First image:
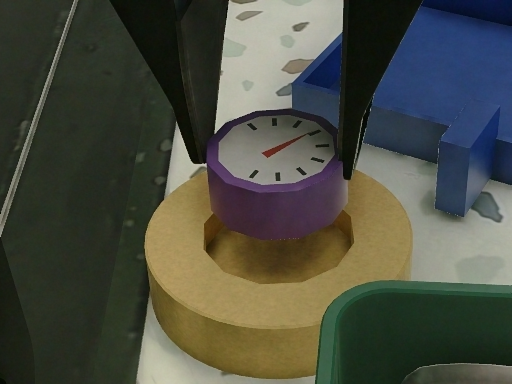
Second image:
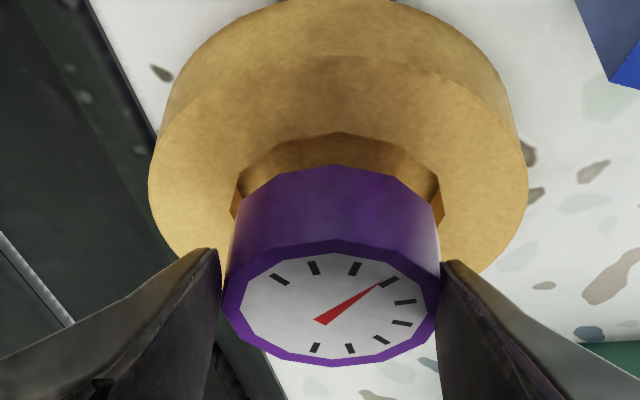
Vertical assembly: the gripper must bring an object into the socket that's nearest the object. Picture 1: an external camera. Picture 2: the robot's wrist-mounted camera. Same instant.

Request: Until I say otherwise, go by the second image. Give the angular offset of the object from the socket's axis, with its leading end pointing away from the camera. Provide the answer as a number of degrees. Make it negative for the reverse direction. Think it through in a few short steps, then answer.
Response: If it were straight, the object would be seen about 50° from end-on
It's seen about 50° from end-on
Its tail end leans 50 - 50 = 0°
Final answer: 0
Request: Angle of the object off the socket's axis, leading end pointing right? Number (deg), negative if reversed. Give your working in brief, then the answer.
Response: Leading end at (334, 237)
20 mm back along its center line: (333, 311)
If it were straight, that would be at (334, 310)
The difference has a component of 0.8 px left
At about 4.78 px/mm, that's 0.8 / 4.78 = 0.2 mm
Its tail end leans asin(0.2 / 20) = 1° that way, so its leading end points right
Final answer: +1
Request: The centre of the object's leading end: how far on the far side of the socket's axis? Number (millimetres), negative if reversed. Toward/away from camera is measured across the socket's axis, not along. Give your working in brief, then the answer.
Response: The second image: leading end at (334, 237), socket at (336, 213)
The first image: leading end at (278, 195), socket at (278, 232)
Let g be the gap along the axis, d the offset away from the second image's camera, and s the offset to the right in the second image
s ≈ -0.5 mm
In the second image it looks 5.6 mm out along the axis: 0.74 g + 0.67 d = 5.6
In the first image it looks 12.6 mm out along the axis: 0.77 g - 0.62 d - 0.15 s = 12.6
Solving: g = 12.2 mm, d = -5.1 mm
Final answer: -5.1
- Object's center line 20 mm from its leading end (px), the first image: (276, 148)
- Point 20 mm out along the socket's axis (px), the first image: (276, 186)
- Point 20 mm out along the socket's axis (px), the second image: (336, 278)
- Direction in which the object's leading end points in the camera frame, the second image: [0.03, -0.74, 0.68]
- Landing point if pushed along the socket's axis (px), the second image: (334, 198)
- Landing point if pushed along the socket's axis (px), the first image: (279, 223)
